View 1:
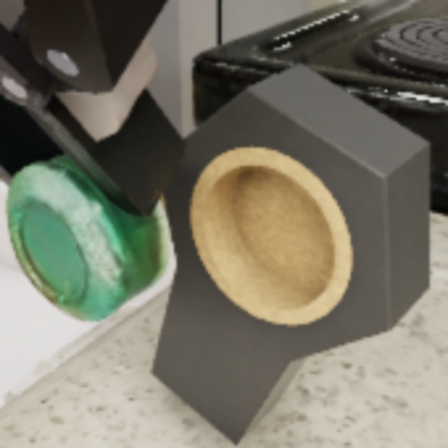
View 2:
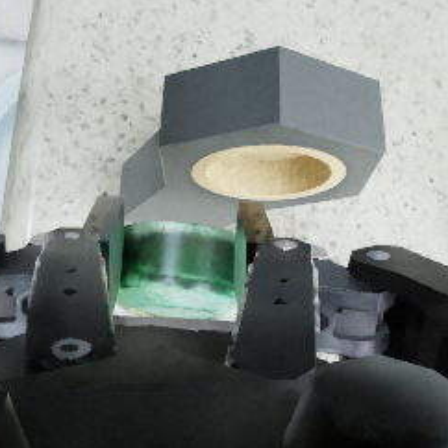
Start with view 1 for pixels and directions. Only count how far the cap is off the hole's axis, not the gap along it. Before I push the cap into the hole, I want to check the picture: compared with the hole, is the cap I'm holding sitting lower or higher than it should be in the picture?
higher
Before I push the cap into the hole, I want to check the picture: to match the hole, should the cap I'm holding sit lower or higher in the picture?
lower
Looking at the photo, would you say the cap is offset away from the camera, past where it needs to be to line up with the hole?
Yes
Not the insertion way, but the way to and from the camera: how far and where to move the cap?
16.5 mm closer to the camera
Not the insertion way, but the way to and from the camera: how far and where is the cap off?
16.5 mm too far from the camera
